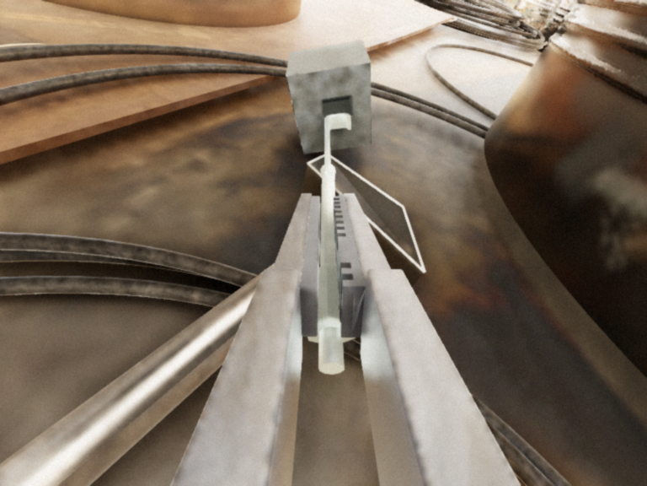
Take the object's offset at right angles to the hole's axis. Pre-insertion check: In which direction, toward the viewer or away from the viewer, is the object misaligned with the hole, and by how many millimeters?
Away from the viewer, 7 mm
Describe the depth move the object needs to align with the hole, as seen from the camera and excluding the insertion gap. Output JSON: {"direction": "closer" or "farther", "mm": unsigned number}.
{"direction": "closer", "mm": 7}
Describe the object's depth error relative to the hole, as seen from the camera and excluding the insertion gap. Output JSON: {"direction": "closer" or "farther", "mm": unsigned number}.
{"direction": "farther", "mm": 7}
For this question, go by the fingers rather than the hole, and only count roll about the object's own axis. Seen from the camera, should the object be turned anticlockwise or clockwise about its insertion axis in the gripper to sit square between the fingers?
Clockwise
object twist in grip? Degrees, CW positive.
-7°
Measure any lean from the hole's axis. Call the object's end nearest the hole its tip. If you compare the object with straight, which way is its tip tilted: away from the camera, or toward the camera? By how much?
Away from the camera, 8 degrees
